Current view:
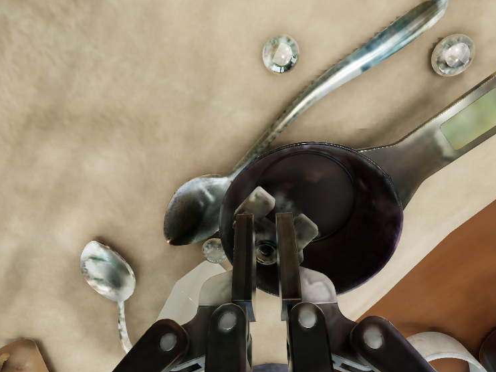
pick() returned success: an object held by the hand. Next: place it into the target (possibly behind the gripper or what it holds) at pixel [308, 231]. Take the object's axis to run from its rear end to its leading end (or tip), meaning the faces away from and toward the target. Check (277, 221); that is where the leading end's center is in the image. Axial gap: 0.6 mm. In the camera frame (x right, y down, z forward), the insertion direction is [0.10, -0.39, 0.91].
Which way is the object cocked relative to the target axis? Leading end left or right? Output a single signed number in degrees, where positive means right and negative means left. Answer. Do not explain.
1

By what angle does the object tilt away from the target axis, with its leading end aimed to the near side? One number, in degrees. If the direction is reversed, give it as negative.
0

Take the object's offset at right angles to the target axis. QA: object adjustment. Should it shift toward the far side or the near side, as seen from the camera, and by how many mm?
Far side, 6.3 mm

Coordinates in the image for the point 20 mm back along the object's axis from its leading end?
(275, 244)

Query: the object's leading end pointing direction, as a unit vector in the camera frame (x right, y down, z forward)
[0.11, -0.40, 0.91]

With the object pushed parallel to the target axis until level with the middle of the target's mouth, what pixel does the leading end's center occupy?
(277, 221)

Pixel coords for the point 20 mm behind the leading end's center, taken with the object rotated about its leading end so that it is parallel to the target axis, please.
(276, 244)
